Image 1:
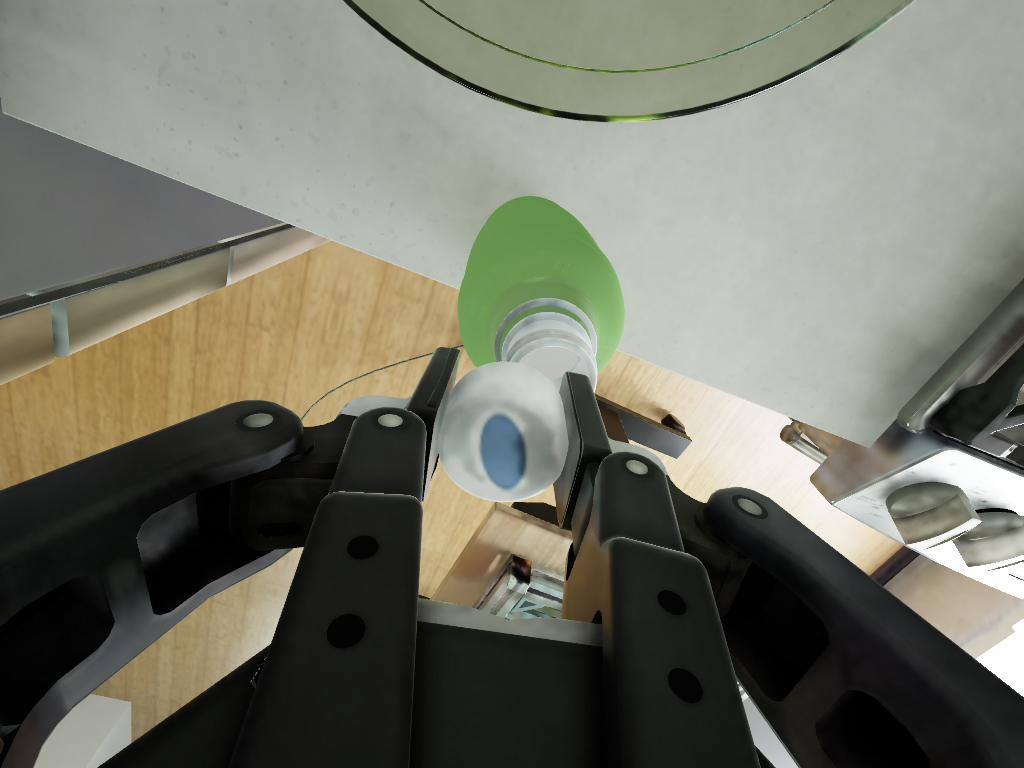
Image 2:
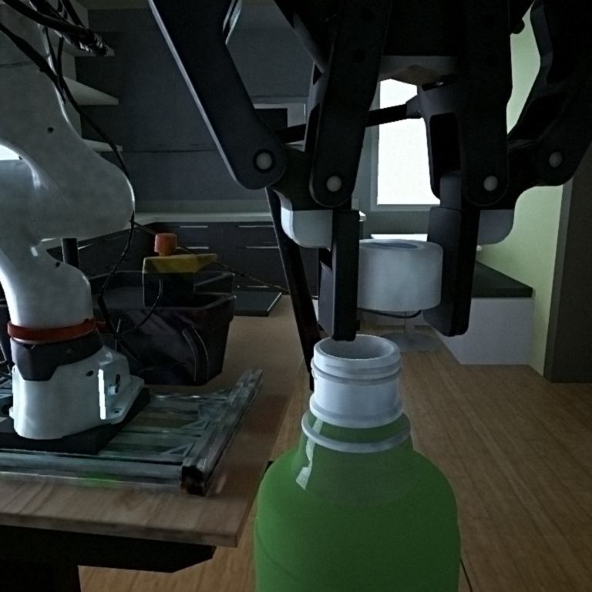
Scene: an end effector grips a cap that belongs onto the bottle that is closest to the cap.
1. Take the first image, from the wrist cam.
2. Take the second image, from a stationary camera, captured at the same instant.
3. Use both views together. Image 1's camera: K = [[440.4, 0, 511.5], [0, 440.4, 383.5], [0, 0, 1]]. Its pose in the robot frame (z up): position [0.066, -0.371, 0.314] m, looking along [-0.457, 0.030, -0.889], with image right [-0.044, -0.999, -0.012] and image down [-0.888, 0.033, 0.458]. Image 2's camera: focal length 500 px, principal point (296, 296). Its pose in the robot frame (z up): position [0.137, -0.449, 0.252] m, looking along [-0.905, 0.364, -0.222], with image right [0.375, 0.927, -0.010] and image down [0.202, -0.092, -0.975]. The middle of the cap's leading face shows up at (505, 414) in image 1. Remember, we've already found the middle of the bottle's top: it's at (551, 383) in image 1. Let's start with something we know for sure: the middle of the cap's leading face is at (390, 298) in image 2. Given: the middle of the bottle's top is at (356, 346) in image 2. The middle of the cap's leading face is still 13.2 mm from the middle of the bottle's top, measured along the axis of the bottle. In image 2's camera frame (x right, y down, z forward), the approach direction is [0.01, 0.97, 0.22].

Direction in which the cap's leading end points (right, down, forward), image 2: [0.00, 0.97, 0.23]

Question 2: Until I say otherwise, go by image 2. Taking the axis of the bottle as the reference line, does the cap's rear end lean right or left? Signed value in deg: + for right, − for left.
1

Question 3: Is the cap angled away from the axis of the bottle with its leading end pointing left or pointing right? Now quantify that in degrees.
Left, 1°
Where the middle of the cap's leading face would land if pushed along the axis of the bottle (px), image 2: (388, 339)
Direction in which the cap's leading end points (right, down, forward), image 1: [0.02, -0.44, 0.90]
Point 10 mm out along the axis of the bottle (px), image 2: (356, 314)
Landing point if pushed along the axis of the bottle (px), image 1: (506, 390)

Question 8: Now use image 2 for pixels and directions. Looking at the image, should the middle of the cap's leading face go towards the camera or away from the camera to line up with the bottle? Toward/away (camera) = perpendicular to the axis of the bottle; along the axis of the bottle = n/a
Towards
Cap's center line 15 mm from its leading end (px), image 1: (503, 448)
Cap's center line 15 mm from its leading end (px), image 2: (392, 250)
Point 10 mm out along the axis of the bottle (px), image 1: (553, 400)

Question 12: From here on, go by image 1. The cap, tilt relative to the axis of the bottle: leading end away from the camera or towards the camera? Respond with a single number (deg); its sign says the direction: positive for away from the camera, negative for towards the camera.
1

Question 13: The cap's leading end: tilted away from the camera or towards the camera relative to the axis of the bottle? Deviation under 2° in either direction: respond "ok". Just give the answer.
ok
